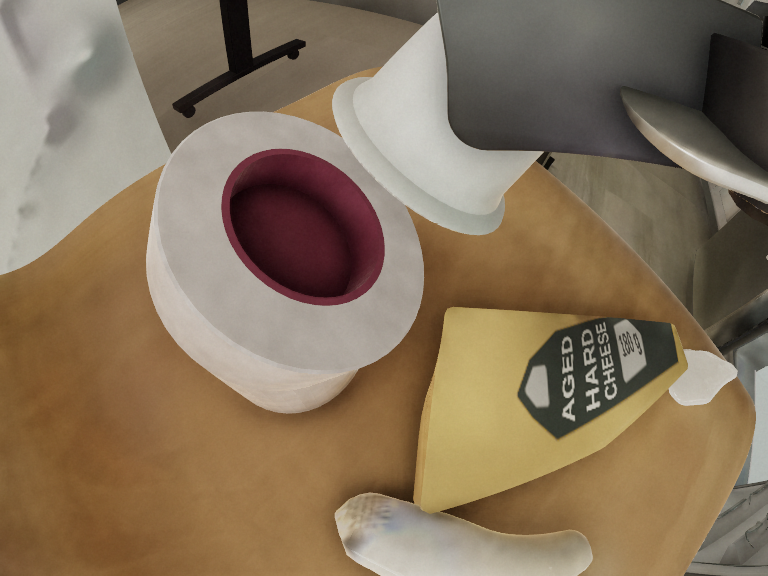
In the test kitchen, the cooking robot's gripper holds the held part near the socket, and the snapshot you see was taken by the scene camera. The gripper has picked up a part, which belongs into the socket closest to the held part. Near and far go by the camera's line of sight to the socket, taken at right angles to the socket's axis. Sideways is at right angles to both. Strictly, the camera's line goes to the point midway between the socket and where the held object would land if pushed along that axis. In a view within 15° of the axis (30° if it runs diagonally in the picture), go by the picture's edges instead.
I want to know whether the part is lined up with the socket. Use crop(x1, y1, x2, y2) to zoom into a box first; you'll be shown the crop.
crop(130, 0, 590, 460)
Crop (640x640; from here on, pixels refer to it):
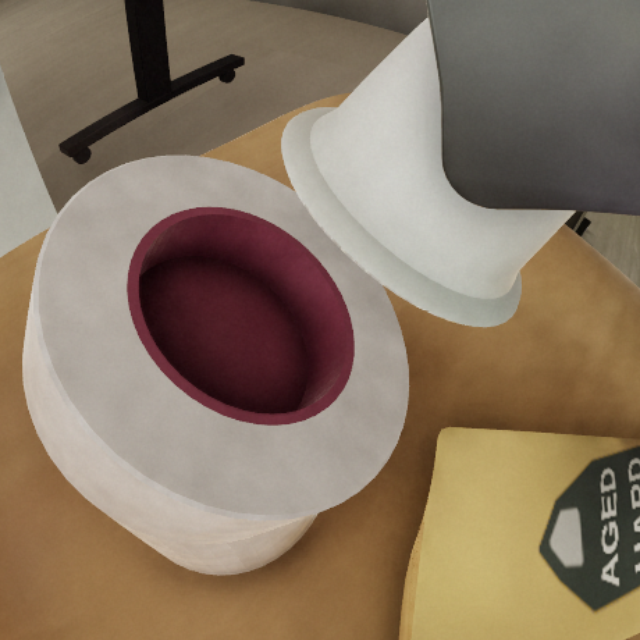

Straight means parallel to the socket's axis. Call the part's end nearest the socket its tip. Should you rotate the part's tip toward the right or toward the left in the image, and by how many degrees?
Toward the left, 5°

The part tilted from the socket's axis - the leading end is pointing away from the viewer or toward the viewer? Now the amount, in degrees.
Toward, 1°
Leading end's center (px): (411, 206)
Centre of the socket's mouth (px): (251, 304)
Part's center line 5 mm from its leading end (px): (435, 181)
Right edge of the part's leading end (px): (515, 305)
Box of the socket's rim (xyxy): [139, 214, 346, 413]
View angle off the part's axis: 65°
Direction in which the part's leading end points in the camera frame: [-0.54, 0.44, 0.71]
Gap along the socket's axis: 33.1 mm
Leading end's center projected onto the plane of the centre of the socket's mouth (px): (283, 325)
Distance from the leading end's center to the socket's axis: 6.7 mm
